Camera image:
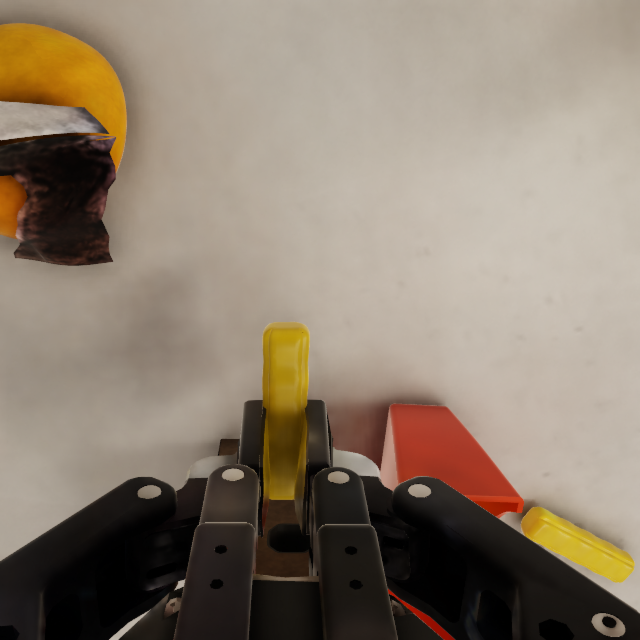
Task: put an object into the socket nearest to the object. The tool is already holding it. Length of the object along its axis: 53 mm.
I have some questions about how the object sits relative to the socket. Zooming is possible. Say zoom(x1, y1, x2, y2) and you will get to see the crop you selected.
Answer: zoom(170, 320, 430, 580)
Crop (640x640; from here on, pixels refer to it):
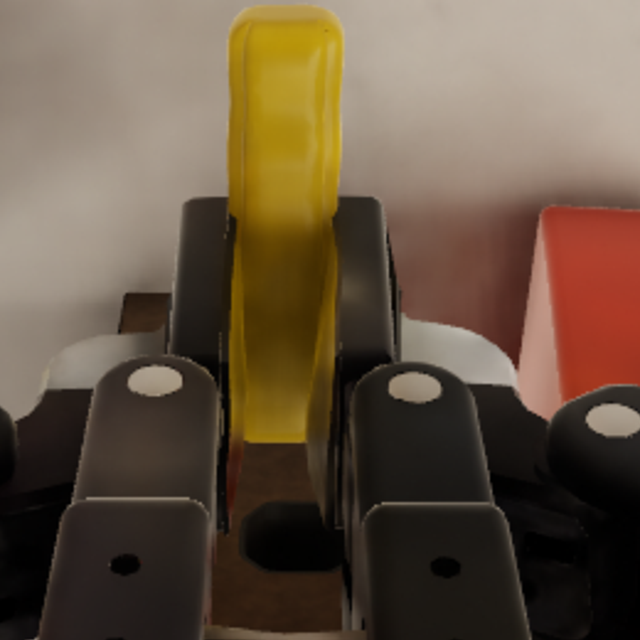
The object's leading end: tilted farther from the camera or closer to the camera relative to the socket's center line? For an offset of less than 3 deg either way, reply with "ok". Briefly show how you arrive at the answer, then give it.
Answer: Leading end at (278, 426)
50 mm back along its center line: (284, 37)
If it were straight, that would be at (290, 53)
The difference has a component of 17.4 px farther from the camera
At about 3.52 px/mm, that's 17.4 / 3.52 = 4.9 mm
Its rear end leans asin(4.9 / 50) = 6° that way, so its leading end points closer to the camera
So: closer
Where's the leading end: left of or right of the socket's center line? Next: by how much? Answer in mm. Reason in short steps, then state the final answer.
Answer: Leading end at (278, 426), socket at (299, 536)
Gap along the axis ≈ 16.4 mm
Pushed straight in, it lands at (274, 534)
Its miss has a component of 24.9 px left
Scale that way ≈ 7.92 px/mm
Offset = 24.9 / 7.92 = 3.1 mm
So: 3.1 mm left
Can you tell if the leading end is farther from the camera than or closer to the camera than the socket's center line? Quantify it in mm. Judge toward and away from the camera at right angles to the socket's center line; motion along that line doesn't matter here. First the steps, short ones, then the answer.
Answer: Leading end at (278, 426), socket at (299, 536)
Gap along the axis ≈ 16.4 mm
Pushed straight in, it lands at (274, 534)
Its miss has a component of 1.6 px farther from the camera
Scale that way ≈ 5.28 px/mm
Offset = 1.6 / 5.28 = 0.3 mm
So: 0.3 mm farther
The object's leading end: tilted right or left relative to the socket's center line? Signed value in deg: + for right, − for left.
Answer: 1
